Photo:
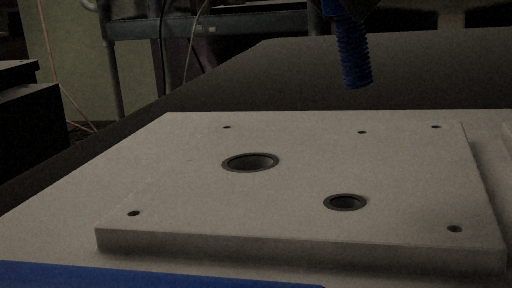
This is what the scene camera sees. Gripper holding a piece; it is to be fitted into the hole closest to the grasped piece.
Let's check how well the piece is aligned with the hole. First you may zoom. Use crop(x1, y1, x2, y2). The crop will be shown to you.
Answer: crop(240, 0, 500, 260)
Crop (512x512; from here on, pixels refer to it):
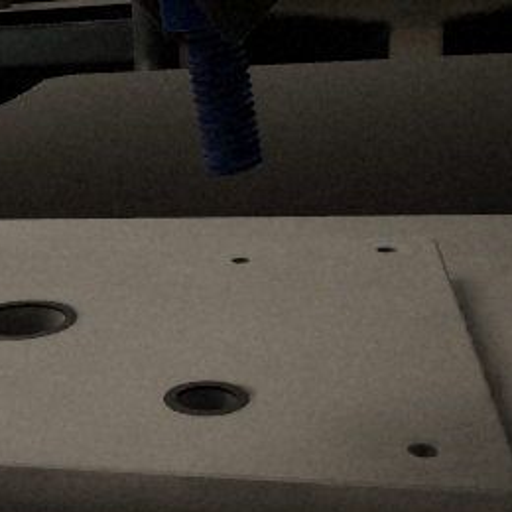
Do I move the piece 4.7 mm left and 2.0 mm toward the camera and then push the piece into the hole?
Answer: No. Tilt the piece's upper end 7° right and 2° away from the camera, pivoting on its bottom. Then make that move, and push it straight in.
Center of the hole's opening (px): [206, 397]
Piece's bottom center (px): [233, 167]
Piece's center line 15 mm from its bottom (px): [217, 60]
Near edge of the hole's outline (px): [206, 410]
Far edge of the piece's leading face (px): [233, 160]
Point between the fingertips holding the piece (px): [230, 7]
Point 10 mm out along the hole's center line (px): [204, 334]
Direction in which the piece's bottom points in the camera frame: [0.21, 0.93, 0.31]
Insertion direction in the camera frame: [0.08, 0.95, 0.30]
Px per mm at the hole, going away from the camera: 2.8
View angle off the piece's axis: 76°
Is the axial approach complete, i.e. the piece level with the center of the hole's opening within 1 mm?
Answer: No
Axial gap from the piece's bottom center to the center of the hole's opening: 34.0 mm
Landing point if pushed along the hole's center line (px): [238, 392]
